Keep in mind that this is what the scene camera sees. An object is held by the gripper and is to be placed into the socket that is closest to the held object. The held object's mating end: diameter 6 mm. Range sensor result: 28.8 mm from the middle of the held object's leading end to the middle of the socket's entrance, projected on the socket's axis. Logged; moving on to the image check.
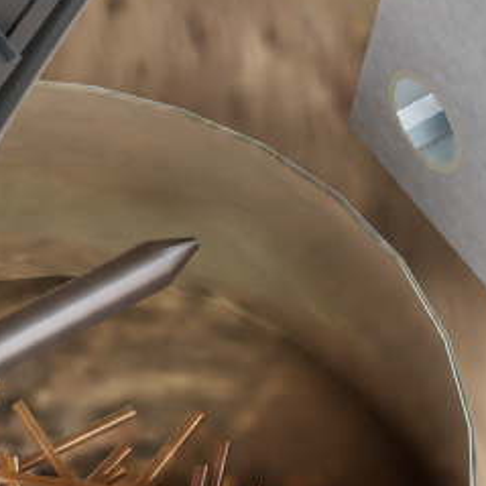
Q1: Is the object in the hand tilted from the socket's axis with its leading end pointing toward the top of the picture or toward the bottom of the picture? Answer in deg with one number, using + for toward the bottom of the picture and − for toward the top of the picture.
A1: +1
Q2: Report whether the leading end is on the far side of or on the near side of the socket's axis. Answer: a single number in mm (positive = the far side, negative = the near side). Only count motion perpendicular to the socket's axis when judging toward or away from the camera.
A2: +9.0
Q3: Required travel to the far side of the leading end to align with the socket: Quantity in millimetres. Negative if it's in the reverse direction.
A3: -9.0
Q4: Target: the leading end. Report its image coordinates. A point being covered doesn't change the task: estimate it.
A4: (195, 242)
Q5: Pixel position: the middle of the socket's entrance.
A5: (424, 121)
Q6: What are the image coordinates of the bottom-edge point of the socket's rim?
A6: (448, 164)
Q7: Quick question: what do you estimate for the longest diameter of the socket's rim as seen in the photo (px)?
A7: 96 px
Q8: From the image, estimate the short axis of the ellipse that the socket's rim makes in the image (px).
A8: 43 px
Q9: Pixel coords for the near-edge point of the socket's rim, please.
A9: (444, 111)
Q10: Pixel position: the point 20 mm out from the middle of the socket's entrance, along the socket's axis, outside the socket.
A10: (287, 198)
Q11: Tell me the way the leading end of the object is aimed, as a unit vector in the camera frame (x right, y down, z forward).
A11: [0.78, -0.41, 0.46]
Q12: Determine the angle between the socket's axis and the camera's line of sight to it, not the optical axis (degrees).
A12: 63 degrees
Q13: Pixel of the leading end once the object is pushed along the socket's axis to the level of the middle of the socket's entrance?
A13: (391, 133)
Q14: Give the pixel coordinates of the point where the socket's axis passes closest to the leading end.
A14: (226, 232)
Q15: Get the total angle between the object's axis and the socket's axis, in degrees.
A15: 1 degree
